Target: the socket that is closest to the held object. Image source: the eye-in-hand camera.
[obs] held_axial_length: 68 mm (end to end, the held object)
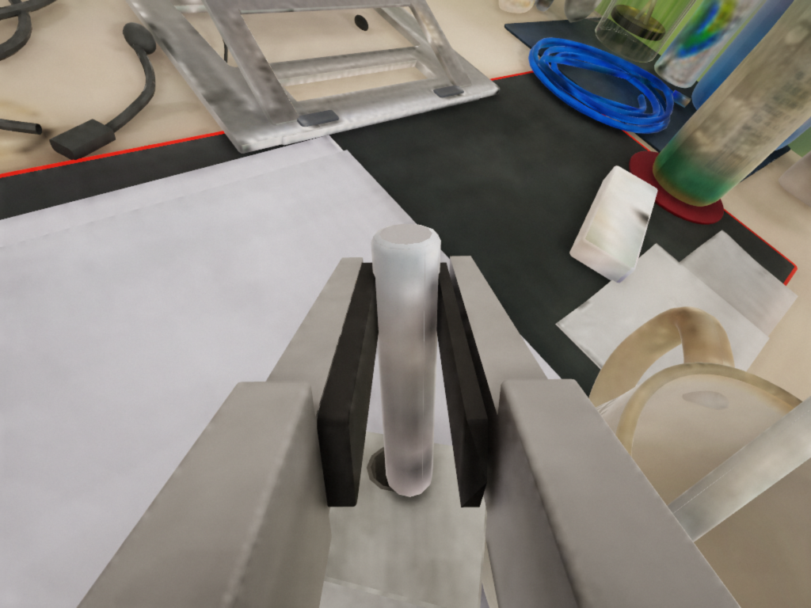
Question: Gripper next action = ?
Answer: Tilt the held object's rear end 7° away from the camera, pivoting on its leading end. Move the held object 3.3 mm left and 8.4 mm away from the camera. Then slide it straight in.
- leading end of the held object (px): (409, 477)
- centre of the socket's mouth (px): (396, 466)
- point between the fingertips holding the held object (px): (406, 290)
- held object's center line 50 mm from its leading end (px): (407, 318)
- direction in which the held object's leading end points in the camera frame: [0.01, 0.84, 0.54]
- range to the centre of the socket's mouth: 12.4 cm
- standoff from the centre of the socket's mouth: 5.0 mm
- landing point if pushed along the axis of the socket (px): (409, 491)
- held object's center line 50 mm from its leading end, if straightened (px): (407, 303)
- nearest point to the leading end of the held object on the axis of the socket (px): (396, 453)
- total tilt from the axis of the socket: 7°
